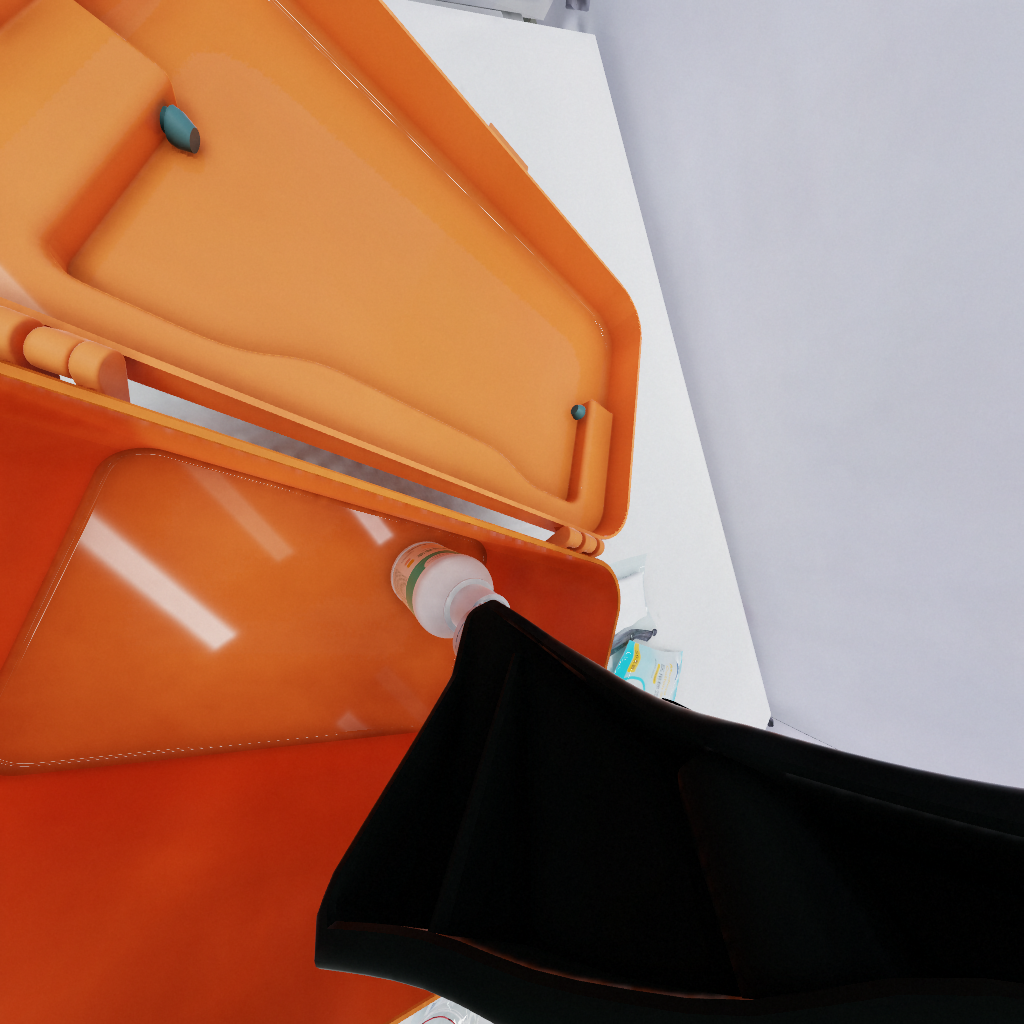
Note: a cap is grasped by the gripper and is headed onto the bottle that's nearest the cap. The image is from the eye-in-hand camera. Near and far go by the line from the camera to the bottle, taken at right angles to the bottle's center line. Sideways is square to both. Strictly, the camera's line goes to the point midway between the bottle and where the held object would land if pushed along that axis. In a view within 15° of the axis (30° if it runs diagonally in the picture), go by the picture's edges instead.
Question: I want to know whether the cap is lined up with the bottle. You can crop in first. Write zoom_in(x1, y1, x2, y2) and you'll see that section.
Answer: zoom_in(400, 570, 550, 720)
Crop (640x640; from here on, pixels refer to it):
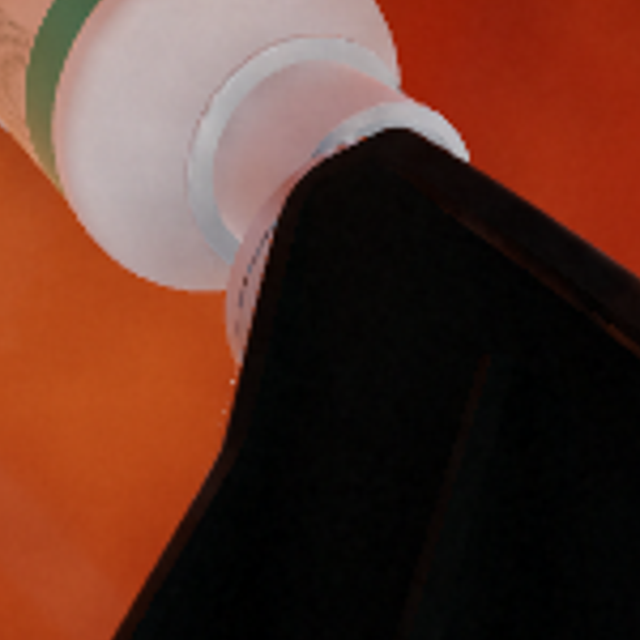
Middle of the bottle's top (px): (383, 212)
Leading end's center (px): (360, 272)
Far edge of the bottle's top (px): (451, 265)
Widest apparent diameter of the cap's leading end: 303 px
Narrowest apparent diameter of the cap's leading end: 226 px
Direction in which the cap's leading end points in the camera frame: [-0.51, -0.12, 0.85]
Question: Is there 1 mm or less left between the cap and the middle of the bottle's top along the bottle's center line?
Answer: No
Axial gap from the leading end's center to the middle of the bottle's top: 5.3 mm
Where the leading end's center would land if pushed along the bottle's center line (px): (335, 252)
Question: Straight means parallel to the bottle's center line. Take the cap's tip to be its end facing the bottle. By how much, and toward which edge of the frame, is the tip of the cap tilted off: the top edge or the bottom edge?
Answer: 5° toward the top edge
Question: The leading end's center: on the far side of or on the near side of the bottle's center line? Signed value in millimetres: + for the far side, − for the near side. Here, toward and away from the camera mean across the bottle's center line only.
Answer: -2.1
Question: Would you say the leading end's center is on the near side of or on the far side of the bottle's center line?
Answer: Near side
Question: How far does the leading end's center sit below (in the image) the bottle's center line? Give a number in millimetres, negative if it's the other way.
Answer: 5.9
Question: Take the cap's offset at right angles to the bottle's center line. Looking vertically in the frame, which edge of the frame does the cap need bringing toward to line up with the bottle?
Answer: The top edge
